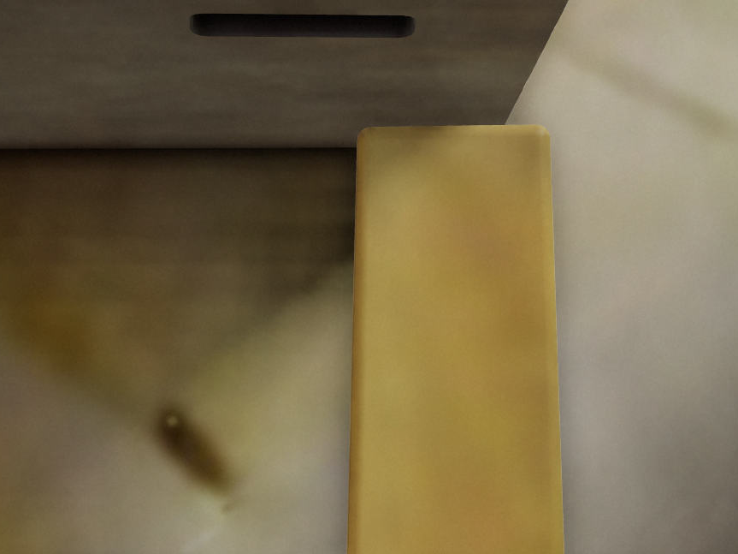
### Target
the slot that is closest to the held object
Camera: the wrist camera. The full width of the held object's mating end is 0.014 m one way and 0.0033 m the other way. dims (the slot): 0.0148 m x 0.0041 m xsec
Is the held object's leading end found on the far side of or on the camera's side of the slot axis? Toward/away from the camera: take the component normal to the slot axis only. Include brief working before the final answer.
Leading end at [453, 125], slot at [303, 26]
Gap along the axis ≈ 5.3 mm
Pushed straight in, it lands at [451, 54]
Its miss has a component of 30.9 px away from the camera
Scale that way ≈ 5.11 px/mm
Offset = 30.9 / 5.11 = 6.0 mm
Final answer: Far side
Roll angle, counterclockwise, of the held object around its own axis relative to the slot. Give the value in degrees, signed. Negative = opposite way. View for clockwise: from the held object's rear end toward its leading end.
3
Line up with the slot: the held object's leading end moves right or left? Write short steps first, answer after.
Leading end at [453, 125], slot at [303, 26]
Gap along the axis ≈ 5.3 mm
Pushed straight in, it lands at [451, 54]
Its miss has a component of 146.7 px right
Scale that way ≈ 14.63 px/mm
Offset = 146.7 / 14.63 = 10.0 mm
Final answer: Left
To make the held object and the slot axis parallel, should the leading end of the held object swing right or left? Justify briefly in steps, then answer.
Leading end at [453, 125]
20 mm back along its center line: [455, 418]
If it were straight, that would be at [464, 417]
The difference has a component of 8.1 px left
At about 15.1 px/mm, that's 8.1 / 15.1 = 0.5 mm
Its rear end leans asin(0.5 / 20) = 1° that way, so its leading end points right
Final answer: Left
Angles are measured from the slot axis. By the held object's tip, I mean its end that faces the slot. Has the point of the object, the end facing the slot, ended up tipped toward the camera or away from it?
Toward the camera
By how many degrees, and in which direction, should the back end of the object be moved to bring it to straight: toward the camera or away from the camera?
3°, toward the camera
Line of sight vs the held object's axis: 76°
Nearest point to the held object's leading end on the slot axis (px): [303, 102]
